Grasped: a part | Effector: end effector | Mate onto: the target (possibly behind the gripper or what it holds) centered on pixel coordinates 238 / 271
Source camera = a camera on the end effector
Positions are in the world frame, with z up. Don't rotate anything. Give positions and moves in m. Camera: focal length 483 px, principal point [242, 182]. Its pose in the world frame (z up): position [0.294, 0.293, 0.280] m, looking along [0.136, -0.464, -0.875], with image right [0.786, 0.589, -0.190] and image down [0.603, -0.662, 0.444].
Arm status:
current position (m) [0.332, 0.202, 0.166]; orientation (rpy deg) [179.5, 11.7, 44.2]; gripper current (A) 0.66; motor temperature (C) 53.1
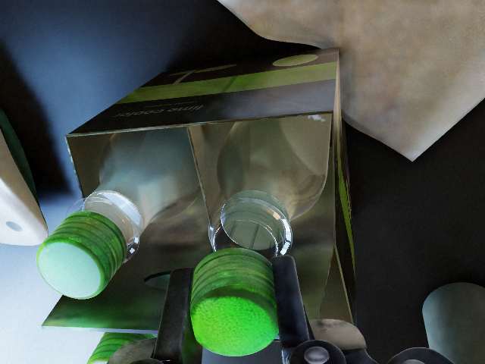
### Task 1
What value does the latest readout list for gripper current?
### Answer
0.66 A
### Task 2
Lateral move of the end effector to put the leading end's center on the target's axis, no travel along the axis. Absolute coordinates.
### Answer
[0.332, 0.202, 0.166]
